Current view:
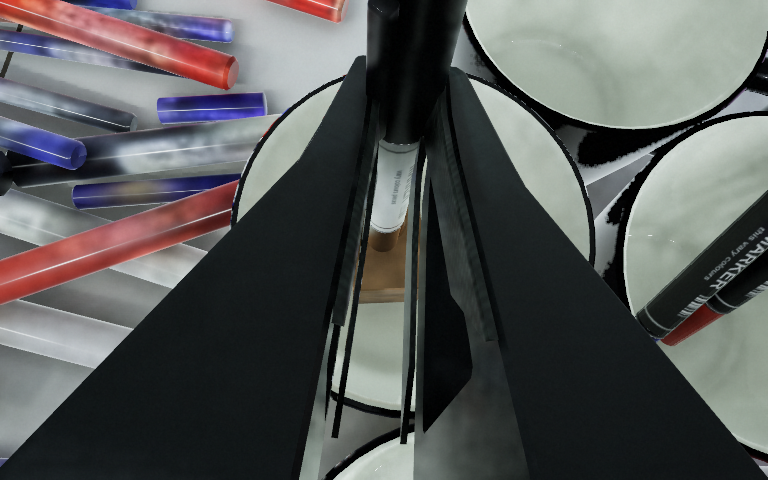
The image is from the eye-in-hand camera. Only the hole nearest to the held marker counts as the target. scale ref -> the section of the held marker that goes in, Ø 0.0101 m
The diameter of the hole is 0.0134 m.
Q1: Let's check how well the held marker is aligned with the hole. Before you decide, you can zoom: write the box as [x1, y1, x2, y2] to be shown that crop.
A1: [300, 180, 440, 320]
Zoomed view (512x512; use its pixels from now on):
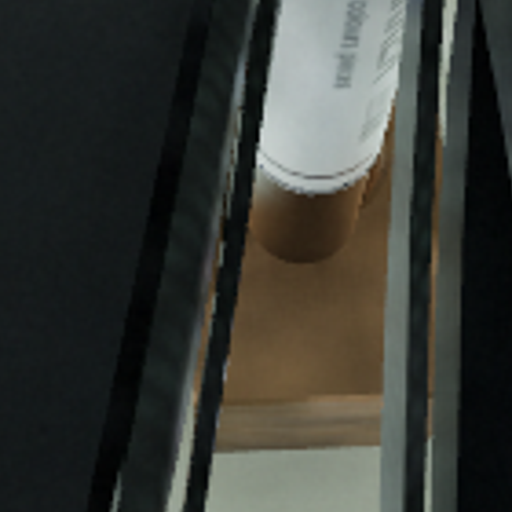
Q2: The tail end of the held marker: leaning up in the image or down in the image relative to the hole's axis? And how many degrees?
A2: 0°
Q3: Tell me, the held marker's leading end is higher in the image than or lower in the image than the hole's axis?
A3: Lower
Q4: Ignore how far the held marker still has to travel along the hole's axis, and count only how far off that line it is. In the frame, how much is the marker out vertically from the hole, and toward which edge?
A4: 7 mm, toward the bottom edge
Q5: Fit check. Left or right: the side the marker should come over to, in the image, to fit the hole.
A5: Right
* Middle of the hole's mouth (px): [313, 148]
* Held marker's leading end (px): [301, 211]
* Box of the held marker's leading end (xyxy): [247, 158, 356, 265]
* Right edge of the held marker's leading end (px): [357, 211]
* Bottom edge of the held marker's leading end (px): [301, 265]
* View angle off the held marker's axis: 14°
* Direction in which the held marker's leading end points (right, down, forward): [-0.04, 0.24, 0.97]
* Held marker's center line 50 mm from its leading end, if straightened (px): [328, 37]
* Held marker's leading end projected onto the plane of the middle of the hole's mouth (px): [300, 218]
